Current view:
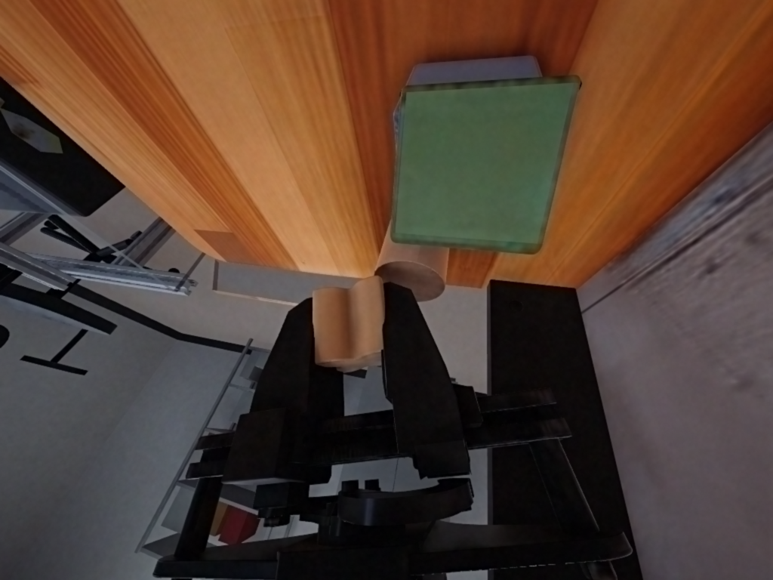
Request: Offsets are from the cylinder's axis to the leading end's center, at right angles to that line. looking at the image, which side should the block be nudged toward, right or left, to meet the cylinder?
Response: right

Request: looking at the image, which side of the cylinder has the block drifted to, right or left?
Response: left

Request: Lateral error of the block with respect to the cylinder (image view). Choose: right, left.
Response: Left

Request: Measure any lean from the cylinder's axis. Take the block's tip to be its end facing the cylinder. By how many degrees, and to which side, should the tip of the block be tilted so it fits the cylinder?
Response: 20° to the right

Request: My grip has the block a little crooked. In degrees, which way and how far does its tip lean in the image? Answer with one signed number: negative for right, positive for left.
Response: 20°

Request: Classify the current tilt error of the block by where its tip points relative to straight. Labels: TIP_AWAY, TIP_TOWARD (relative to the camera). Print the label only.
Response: TIP_TOWARD

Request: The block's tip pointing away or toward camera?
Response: toward
